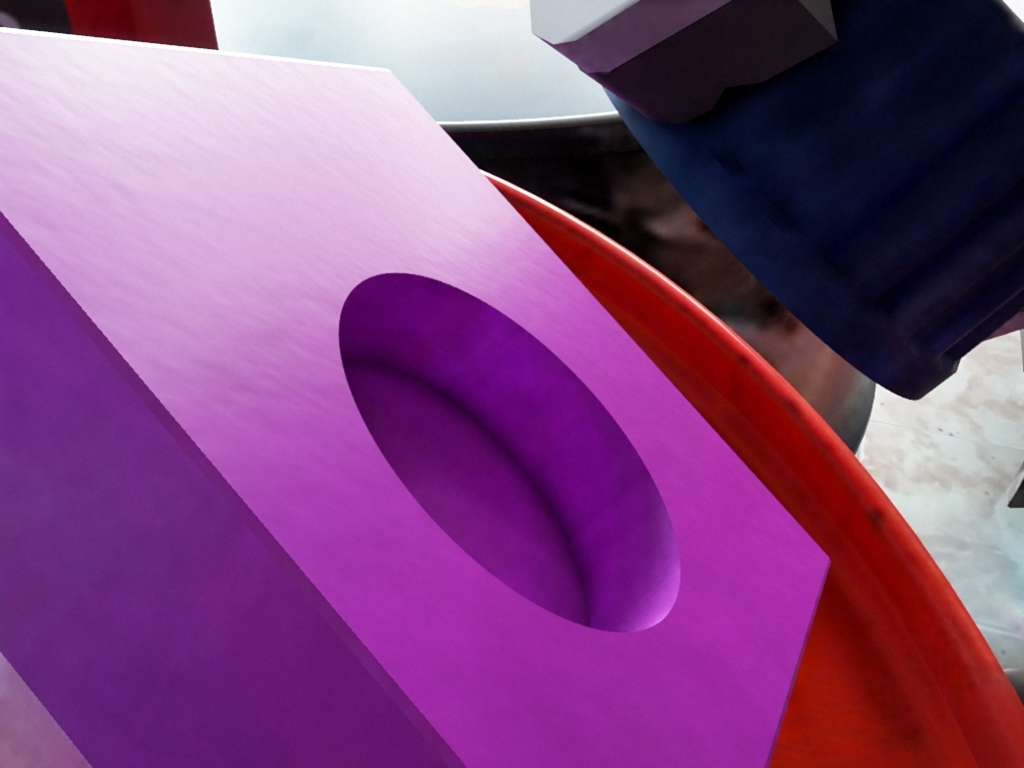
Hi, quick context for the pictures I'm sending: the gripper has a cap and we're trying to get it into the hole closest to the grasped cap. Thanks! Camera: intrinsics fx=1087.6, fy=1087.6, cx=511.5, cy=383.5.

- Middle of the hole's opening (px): (521, 438)
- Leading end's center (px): (760, 211)
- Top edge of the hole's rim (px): (371, 276)
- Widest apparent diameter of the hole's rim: 451 px
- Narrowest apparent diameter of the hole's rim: 203 px
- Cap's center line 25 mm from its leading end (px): (967, 24)
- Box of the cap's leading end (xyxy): [588, 37, 924, 400]
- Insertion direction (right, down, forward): [-0.65, 0.63, 0.42]
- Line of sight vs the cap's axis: 81°
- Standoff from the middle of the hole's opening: 36.9 mm
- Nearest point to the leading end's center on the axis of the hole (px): (762, 214)
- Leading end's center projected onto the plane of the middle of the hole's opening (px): (520, 435)

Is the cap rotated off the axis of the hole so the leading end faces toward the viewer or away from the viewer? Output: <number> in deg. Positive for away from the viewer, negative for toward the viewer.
0

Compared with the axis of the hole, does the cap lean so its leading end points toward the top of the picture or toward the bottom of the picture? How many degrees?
Up, 1°
